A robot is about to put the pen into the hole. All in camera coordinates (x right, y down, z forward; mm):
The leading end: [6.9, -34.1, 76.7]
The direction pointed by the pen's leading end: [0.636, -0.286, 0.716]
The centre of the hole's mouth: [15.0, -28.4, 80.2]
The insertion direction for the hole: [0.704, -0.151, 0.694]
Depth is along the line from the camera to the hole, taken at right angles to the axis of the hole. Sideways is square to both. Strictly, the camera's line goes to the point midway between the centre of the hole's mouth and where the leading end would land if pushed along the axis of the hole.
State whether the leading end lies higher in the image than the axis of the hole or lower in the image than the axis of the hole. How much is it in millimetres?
Higher, 5.0 mm
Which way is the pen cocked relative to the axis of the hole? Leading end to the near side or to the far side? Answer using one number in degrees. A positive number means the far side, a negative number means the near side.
6.6
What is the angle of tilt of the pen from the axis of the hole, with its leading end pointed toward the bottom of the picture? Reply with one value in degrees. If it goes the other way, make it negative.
-5.8
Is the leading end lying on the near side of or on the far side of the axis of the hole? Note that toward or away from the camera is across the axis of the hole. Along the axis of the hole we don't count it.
Far side
